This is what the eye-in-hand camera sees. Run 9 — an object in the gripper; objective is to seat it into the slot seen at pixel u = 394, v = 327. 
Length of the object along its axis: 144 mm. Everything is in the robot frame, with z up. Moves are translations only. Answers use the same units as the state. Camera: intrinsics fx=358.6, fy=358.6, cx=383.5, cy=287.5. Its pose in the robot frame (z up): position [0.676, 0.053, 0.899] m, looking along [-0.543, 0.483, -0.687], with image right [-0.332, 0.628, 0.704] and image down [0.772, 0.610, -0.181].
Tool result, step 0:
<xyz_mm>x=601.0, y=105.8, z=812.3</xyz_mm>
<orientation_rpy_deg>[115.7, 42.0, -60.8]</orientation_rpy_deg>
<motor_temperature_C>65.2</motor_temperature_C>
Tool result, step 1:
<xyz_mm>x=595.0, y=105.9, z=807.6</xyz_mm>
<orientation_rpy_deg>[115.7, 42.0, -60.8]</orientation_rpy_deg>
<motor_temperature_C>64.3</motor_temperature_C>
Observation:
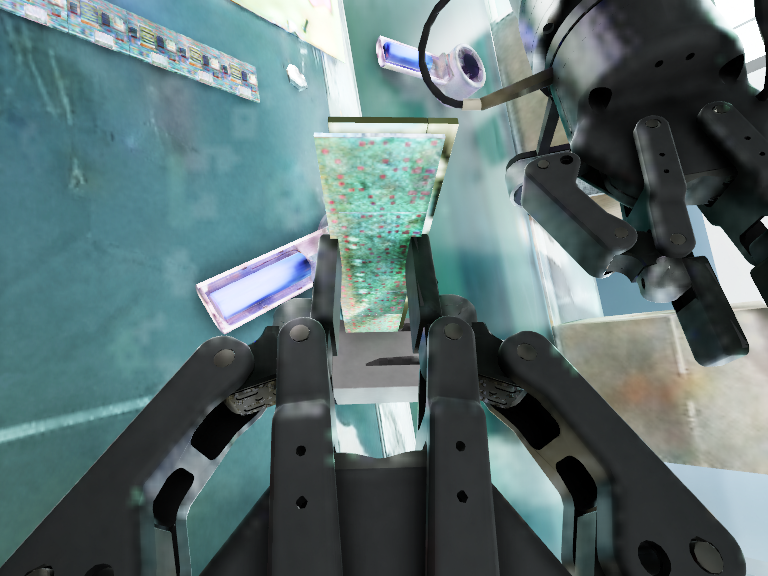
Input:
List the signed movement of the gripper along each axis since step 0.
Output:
x=-6.0, y=0.1, z=-4.7
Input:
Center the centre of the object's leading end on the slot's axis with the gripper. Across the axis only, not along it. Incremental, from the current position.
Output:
x=-5.2, y=7.4, z=7.8
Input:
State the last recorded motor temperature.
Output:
64.3 C
